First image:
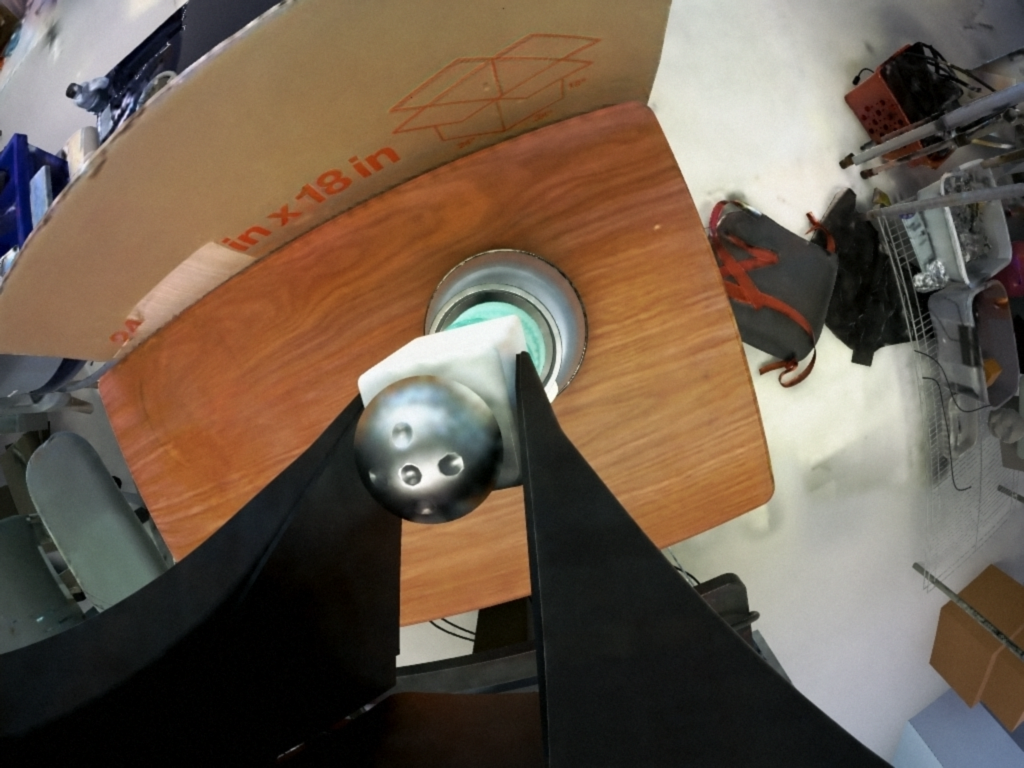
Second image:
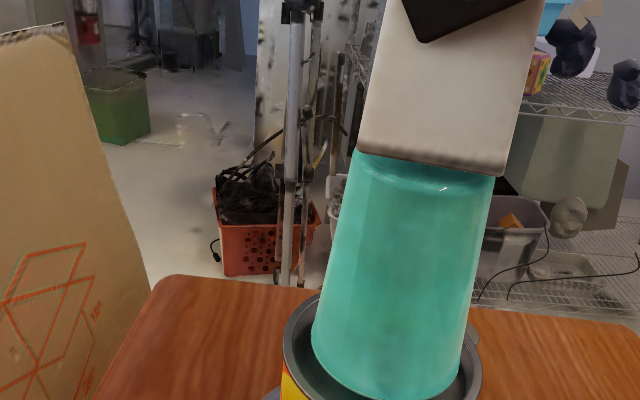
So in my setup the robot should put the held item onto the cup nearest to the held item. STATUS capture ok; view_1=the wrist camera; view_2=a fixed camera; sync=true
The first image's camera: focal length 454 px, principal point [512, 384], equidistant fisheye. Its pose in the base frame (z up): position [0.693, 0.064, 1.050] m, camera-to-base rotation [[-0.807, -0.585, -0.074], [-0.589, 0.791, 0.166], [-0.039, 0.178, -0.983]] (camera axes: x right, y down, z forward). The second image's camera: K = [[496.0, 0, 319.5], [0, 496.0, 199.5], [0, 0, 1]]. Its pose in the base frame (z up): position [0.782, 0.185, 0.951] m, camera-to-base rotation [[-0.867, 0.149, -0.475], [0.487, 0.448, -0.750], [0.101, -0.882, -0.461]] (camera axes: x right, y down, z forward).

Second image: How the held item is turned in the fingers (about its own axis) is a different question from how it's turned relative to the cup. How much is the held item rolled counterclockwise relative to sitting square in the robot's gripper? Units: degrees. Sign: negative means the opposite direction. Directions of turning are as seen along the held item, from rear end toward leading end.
6.6

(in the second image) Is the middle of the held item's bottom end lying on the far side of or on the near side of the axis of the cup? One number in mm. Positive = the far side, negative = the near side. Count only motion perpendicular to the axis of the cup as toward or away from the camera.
0.4

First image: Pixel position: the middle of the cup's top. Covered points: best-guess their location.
[478, 376]

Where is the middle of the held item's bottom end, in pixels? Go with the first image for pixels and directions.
[478, 378]

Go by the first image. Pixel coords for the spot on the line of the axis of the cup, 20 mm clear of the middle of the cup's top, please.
[470, 387]

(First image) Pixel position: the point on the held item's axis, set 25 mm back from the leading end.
[466, 395]

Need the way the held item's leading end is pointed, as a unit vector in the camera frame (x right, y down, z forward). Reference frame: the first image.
[0.05, -0.19, 0.98]

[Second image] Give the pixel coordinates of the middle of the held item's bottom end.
[428, 140]

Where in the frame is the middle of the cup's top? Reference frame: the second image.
[424, 156]

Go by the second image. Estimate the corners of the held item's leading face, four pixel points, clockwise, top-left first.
[370, 109], [489, 129], [503, 179], [354, 153]

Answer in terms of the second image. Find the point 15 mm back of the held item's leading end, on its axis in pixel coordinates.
[440, 84]

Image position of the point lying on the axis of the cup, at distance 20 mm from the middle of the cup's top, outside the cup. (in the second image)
[439, 83]

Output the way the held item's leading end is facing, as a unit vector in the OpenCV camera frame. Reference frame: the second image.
[-0.11, 0.87, 0.48]

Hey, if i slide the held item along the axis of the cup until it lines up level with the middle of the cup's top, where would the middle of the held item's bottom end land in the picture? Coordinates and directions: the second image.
[424, 156]

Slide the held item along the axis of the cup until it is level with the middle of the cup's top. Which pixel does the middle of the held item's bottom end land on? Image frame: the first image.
[479, 376]

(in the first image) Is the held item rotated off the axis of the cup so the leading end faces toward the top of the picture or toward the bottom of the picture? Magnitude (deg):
0.8° up
